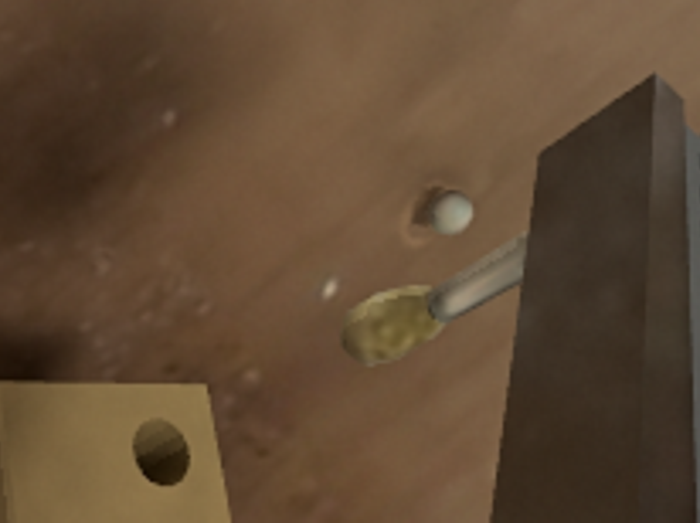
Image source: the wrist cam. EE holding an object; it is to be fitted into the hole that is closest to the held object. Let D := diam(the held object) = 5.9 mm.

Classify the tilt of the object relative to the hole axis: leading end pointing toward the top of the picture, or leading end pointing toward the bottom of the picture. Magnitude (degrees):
0°
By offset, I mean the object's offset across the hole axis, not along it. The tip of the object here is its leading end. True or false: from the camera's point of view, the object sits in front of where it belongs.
True
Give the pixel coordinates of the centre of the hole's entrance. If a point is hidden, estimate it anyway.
x=161, y=452
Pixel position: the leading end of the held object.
x=351, y=345
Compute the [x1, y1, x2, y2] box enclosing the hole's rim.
[132, 418, 190, 486]
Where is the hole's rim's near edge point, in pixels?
x=137, y=466
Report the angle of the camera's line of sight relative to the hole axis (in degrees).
43
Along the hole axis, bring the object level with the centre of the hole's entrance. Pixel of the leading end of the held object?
x=151, y=461
